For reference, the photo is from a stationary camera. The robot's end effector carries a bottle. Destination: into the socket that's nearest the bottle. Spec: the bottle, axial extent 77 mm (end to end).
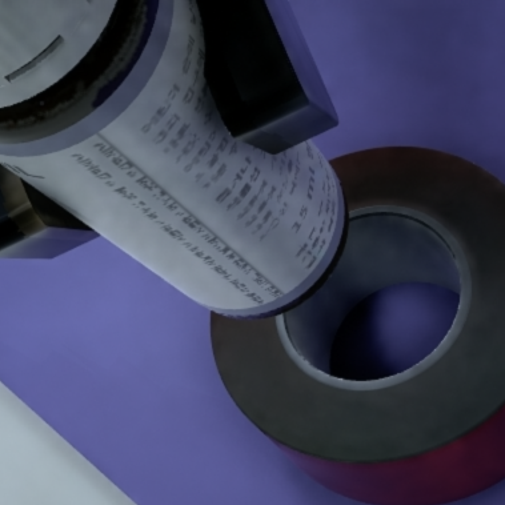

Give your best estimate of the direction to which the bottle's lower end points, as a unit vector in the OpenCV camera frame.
[0.40, 0.25, 0.88]
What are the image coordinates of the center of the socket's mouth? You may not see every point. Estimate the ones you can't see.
(368, 294)
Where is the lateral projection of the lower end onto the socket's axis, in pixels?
(297, 180)
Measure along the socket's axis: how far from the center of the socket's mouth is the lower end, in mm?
35.0 mm
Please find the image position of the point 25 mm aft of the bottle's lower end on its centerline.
(184, 159)
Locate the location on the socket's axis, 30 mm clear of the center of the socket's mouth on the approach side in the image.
(309, 199)
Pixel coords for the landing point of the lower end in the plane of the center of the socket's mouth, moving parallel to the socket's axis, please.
(338, 338)
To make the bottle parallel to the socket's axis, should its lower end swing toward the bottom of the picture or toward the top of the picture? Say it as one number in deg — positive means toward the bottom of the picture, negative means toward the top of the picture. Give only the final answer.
+9
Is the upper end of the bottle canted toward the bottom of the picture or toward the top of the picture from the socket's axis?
Down
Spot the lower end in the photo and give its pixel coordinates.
(260, 232)
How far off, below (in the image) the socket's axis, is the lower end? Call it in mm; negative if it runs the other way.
+6.3
